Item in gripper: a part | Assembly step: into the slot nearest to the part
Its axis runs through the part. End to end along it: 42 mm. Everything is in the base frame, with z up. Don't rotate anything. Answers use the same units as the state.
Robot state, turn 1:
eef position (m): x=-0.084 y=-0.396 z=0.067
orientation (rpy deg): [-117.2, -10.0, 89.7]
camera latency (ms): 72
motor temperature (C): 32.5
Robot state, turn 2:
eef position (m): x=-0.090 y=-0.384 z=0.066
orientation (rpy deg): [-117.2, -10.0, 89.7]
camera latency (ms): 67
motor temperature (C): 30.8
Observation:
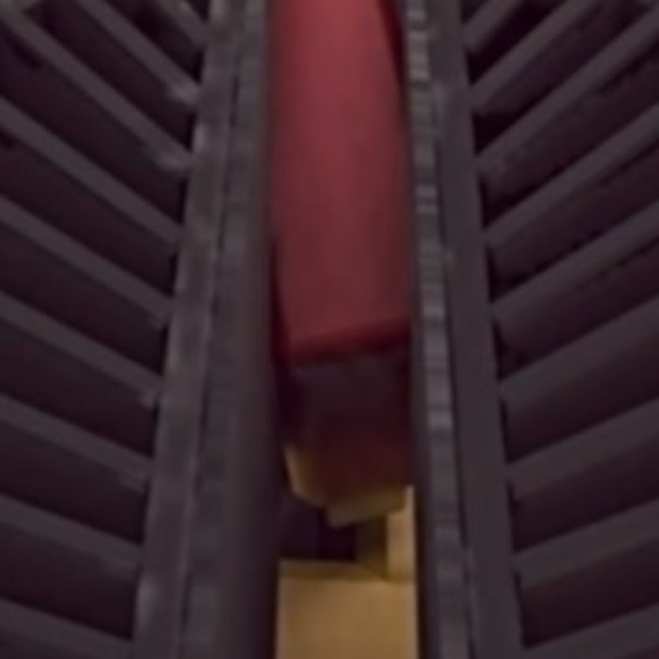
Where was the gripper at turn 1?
x=-0.084 y=-0.396 z=0.067
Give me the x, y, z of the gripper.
x=-0.090 y=-0.384 z=0.066
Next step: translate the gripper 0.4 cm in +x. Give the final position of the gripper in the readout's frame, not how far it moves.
x=-0.086 y=-0.384 z=0.066
